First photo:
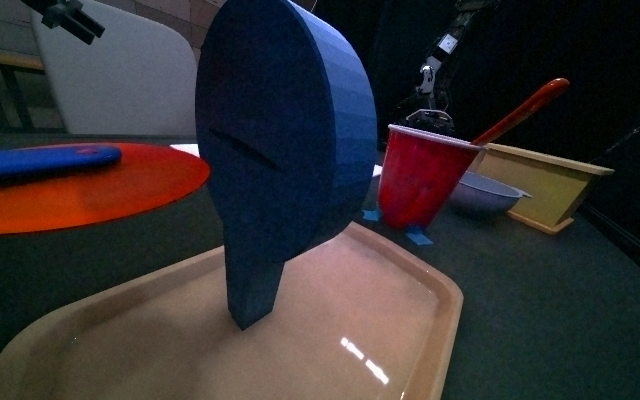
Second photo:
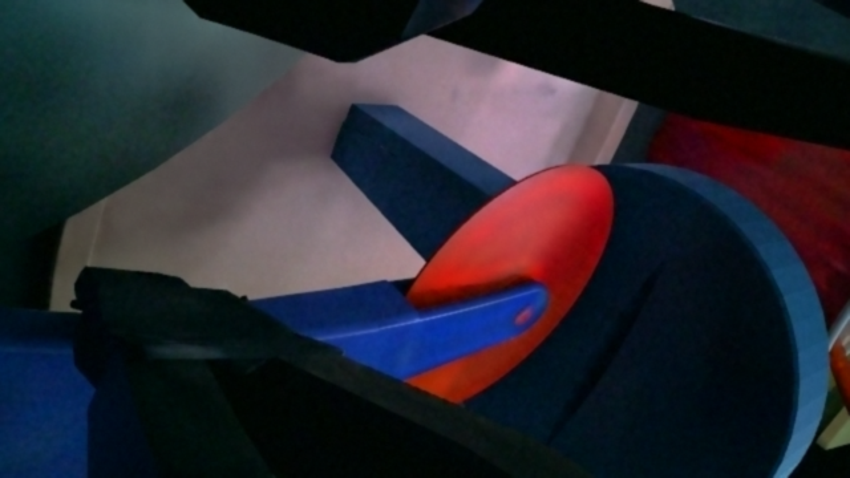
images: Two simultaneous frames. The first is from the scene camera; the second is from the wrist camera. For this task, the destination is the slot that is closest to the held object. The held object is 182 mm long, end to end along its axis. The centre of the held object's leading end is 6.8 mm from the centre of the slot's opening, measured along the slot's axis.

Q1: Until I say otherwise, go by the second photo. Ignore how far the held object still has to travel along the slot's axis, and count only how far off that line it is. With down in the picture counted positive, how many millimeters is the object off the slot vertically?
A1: -17 mm
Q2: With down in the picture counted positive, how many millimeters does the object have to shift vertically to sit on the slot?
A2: 17 mm
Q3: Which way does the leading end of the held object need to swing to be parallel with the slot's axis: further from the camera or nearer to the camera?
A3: Further
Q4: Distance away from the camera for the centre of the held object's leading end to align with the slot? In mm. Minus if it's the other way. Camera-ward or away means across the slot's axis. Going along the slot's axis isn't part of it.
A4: 6
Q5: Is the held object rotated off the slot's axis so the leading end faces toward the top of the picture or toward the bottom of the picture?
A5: Down
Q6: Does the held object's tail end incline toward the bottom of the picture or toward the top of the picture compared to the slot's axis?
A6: Up
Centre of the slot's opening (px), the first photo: (239, 146)
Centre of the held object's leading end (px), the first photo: (203, 161)
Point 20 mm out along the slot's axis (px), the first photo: (173, 147)
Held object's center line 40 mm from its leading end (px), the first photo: (41, 178)
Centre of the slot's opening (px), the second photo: (602, 357)
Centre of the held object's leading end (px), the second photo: (585, 283)
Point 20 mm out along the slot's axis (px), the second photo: (554, 374)
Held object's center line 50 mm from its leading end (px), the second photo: (432, 301)
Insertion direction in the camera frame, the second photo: [0.64, -0.08, 0.77]
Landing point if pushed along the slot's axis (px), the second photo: (601, 279)
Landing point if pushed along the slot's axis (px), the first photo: (221, 160)
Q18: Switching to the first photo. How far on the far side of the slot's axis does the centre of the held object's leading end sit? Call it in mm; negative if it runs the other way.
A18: 17
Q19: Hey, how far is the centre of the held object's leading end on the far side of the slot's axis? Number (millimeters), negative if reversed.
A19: 17
